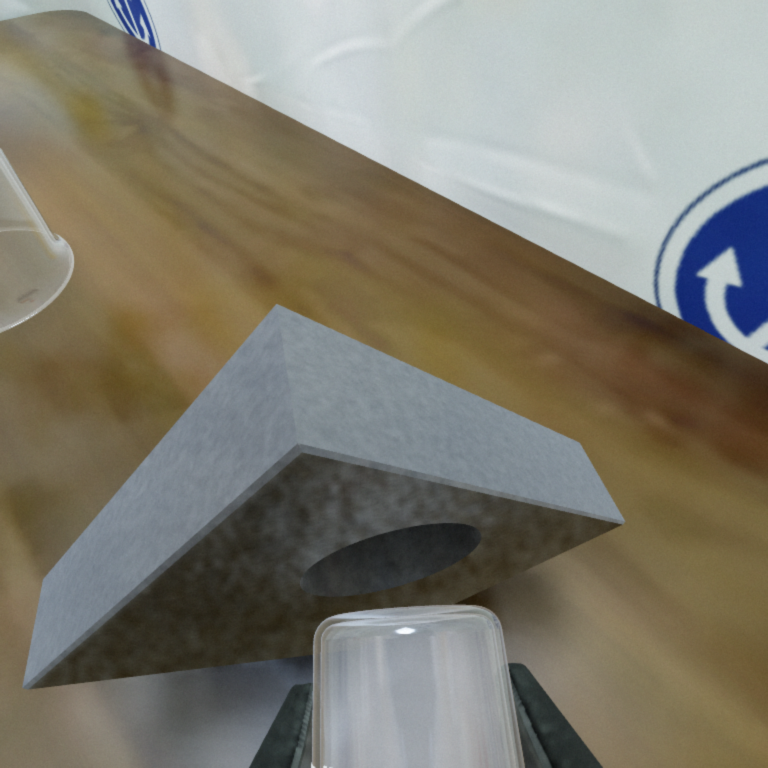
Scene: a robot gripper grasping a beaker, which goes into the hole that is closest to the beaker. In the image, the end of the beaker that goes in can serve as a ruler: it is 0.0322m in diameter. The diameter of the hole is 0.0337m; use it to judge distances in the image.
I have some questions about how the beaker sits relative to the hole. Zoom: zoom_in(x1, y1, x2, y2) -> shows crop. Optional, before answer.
zoom_in(200, 378, 590, 768)
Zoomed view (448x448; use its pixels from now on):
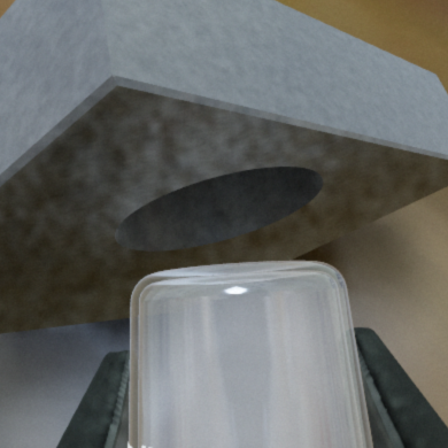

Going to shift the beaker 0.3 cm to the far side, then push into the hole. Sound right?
No. That move goes the wrong way. Tilt the beaker's back end 11° right and 7° to the near side, pivoting on its leading end. Shift the beaker 0.3 cm to the near side. Then slide it straight in.

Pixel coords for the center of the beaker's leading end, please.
[236, 268]

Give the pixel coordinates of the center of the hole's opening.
[221, 213]

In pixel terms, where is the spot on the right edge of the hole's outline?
[323, 184]

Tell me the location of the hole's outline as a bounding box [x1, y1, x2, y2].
[115, 166, 322, 251]

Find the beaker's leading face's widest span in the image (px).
201

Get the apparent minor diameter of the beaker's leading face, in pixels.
14

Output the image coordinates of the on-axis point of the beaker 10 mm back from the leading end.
[242, 345]

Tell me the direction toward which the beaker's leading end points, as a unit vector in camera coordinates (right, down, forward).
[-0.06, -0.87, 0.50]

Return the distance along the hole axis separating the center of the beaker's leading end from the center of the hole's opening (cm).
0.8

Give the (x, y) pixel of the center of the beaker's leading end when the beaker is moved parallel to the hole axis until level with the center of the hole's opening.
[223, 218]

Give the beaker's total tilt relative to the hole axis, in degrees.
13
